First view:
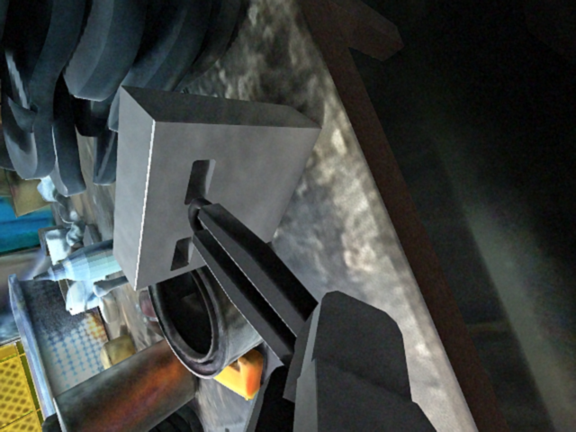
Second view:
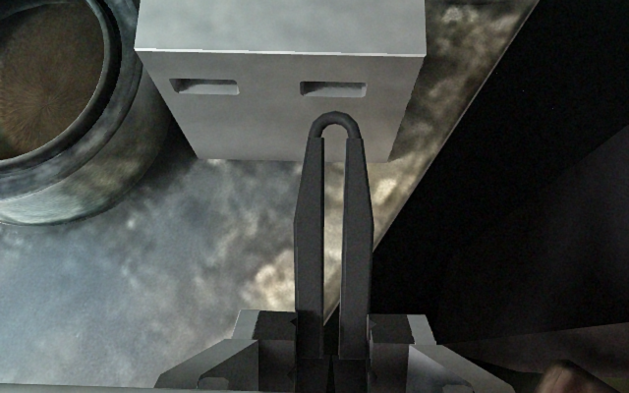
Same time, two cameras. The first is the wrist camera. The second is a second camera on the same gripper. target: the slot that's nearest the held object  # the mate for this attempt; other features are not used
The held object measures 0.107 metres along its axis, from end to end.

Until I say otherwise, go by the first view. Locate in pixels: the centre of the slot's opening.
(199, 182)
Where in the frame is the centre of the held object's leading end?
(190, 205)
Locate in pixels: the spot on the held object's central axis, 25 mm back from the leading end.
(231, 252)
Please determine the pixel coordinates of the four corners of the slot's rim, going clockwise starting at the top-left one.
(193, 160), (216, 159), (205, 201), (183, 205)
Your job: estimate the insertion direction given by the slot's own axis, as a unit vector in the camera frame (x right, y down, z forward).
[-0.66, -0.61, 0.44]
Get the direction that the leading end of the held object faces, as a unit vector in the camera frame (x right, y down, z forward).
[-0.66, -0.61, 0.44]
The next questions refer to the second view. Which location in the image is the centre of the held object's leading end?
(335, 111)
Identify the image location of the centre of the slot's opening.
(333, 89)
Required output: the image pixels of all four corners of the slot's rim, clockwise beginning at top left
(299, 81), (367, 82), (364, 97), (300, 96)
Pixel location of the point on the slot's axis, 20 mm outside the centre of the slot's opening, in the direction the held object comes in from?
(332, 147)
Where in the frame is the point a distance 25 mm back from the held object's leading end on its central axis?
(334, 192)
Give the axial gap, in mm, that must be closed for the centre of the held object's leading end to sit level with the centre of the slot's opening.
12.9 mm
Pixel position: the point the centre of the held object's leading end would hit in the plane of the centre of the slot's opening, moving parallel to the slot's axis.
(336, 71)
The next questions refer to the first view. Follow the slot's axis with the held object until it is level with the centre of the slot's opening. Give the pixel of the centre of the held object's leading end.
(173, 184)
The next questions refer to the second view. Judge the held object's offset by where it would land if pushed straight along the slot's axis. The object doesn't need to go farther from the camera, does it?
Yes, it does.
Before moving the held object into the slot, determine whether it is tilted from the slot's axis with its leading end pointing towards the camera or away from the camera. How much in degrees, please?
0.2° towards
